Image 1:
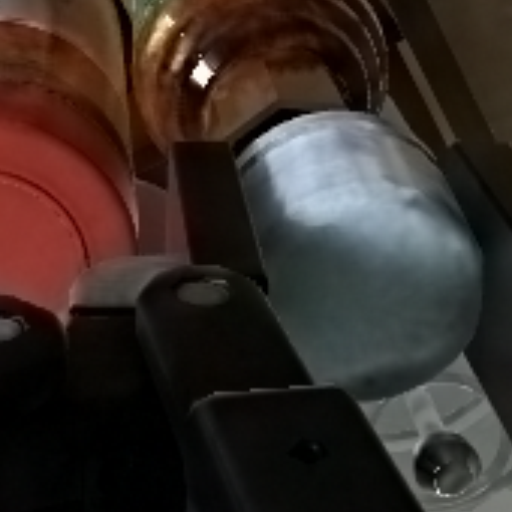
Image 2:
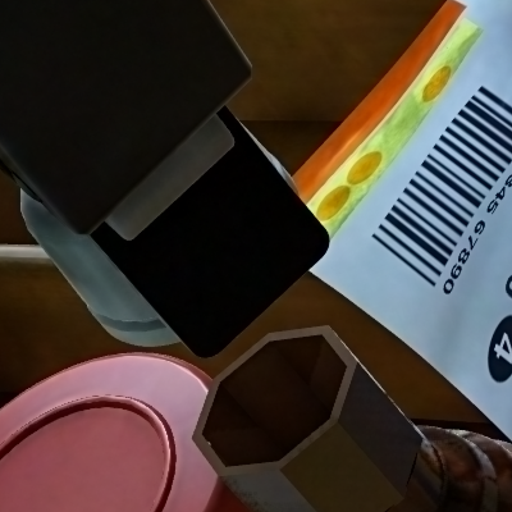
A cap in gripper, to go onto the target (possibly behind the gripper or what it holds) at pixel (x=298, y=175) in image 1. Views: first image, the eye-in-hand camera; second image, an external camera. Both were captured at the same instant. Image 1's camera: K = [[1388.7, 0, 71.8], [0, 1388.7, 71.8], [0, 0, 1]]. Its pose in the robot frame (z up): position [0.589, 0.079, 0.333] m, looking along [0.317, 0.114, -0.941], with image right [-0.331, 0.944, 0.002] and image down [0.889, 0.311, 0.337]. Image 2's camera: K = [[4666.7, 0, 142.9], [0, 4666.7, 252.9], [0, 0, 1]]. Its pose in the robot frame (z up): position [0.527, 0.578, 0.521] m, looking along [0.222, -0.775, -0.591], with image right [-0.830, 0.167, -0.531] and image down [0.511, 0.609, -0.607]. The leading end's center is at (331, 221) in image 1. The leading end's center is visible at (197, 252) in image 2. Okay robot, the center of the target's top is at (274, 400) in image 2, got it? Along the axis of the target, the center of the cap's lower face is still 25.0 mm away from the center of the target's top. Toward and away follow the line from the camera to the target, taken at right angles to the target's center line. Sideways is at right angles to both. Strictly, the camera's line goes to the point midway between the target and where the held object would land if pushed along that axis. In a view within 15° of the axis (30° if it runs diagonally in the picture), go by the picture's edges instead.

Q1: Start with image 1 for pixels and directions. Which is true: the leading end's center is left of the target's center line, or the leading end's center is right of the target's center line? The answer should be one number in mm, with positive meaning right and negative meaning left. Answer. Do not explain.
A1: 1.7
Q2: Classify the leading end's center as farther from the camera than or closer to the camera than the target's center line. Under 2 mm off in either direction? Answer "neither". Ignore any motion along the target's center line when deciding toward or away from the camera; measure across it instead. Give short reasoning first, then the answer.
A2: Image 1: leading end at (331, 221), target at (298, 175)
Image 2: leading end at (197, 252), target at (274, 400)
Let g be the gap along the axis, d the offset away from image 1's camera, and s the offset to the right in image 1
s ≈ 1.7 mm
In image 1 it looks 6.7 mm out along the axis: 0.43 g + 0.9 d - 0.01 s = 6.7
In image 2 it looks 19.8 mm out along the axis: 0.78 g - 0.27 d - 0.56 s = 19.8
Solving: g = 25.0 mm, d = -4.5 mm
So: closer
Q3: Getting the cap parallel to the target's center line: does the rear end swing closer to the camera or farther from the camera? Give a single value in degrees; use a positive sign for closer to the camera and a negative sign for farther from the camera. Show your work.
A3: If it were straight, the cap would be seen about 28° from end-on
It's seen about 27° from end-on
Its rear end leans 28 - 27 = 1° closer to the camera, so its leading end points farther from the camera
So: -1
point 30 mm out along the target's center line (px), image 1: (337, 276)
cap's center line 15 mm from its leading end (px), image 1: (354, 278)
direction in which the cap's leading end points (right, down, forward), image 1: [0.00, -0.33, 0.95]
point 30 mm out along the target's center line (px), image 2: (147, 255)
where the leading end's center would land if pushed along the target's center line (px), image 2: (301, 372)
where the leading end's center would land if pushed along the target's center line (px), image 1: (299, 143)
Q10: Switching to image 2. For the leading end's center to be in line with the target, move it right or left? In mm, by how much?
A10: 4.9 mm left
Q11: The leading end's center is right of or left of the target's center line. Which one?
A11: right
